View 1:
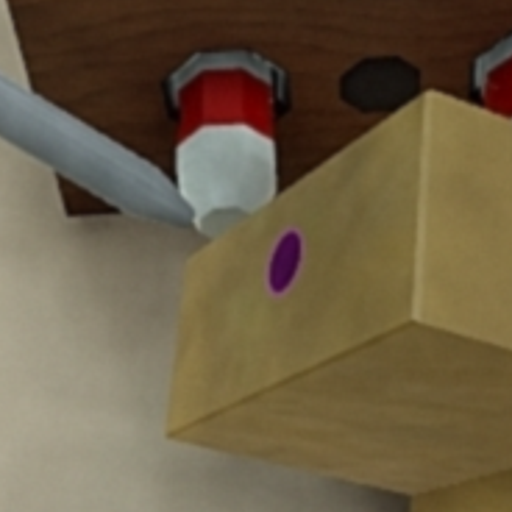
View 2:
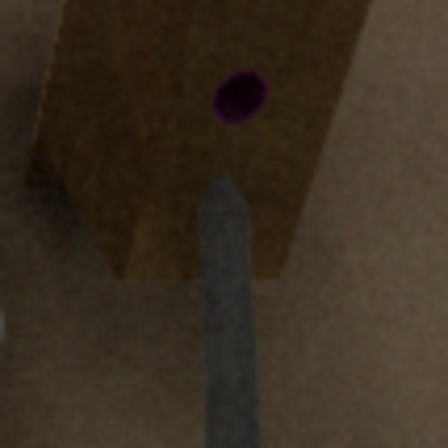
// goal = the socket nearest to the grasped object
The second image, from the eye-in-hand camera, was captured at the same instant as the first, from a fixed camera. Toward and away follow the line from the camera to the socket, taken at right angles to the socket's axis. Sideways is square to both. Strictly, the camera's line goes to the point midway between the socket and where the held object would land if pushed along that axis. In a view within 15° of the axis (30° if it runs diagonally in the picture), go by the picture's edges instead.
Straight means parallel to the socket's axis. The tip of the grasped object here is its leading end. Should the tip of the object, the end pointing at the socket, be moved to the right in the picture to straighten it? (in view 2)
No

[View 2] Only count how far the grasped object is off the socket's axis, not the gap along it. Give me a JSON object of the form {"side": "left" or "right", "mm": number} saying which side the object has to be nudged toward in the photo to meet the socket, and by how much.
{"side": "right", "mm": 7.2}

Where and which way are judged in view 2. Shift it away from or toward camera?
Toward
